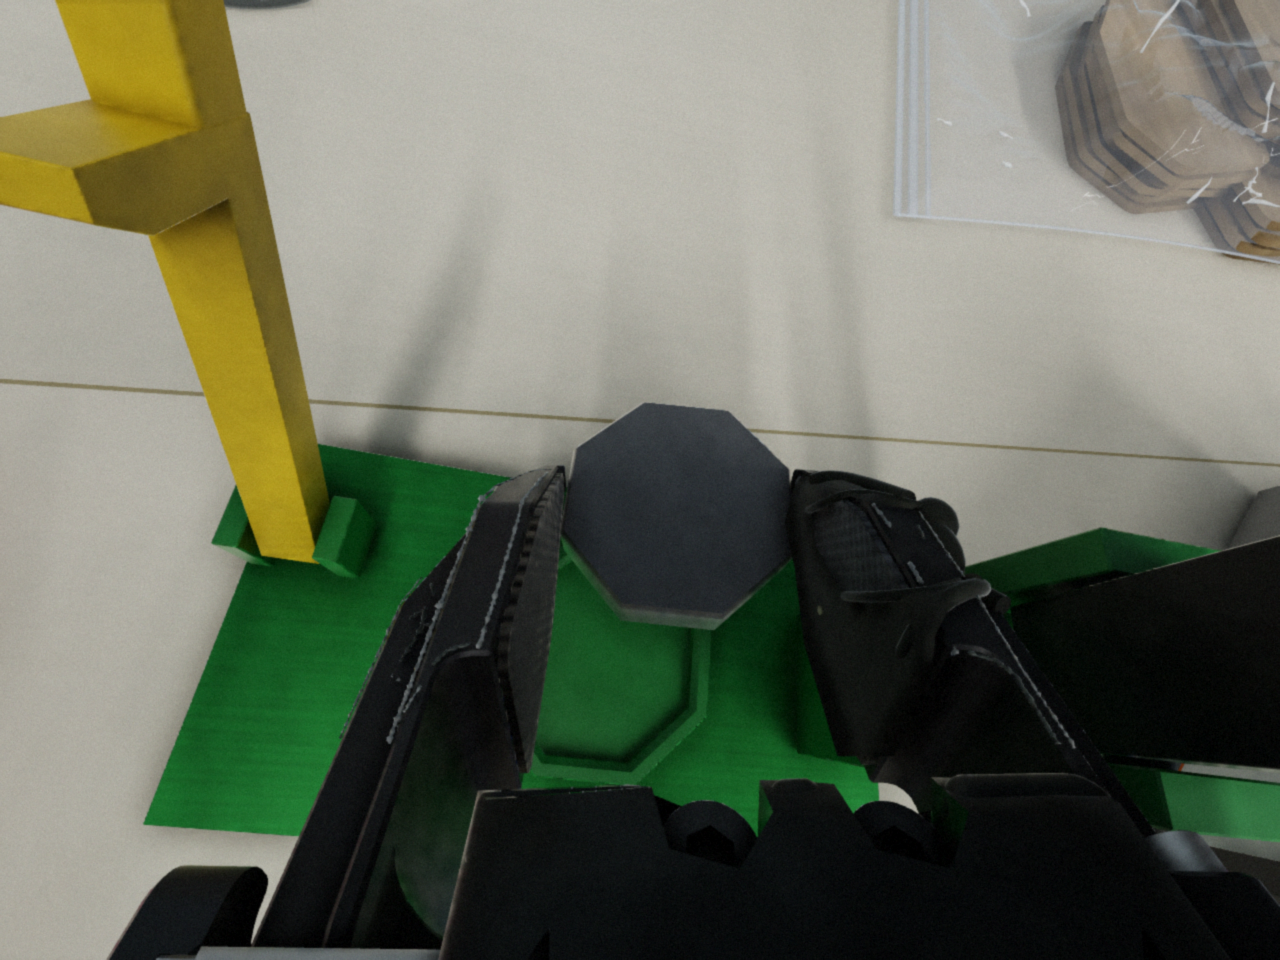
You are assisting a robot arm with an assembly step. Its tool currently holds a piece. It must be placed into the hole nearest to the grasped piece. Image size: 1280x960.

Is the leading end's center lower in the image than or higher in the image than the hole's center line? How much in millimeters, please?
25.2 mm higher

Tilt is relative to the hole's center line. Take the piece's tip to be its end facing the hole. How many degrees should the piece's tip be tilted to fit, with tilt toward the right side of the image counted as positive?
-9°

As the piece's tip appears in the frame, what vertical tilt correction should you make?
Tip tilted up

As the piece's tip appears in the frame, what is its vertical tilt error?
Tip tilted down

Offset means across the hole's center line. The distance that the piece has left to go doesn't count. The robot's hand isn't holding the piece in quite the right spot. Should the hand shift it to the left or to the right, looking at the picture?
It should shift it to the left.

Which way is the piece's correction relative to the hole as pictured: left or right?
Left

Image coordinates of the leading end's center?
[674, 521]

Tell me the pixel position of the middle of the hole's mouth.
[601, 654]

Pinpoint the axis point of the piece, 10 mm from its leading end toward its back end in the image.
[679, 502]

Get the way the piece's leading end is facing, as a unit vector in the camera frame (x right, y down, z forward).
[-0.04, 0.44, 0.90]

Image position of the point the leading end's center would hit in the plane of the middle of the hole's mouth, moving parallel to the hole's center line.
[645, 553]

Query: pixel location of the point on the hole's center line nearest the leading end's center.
[621, 644]
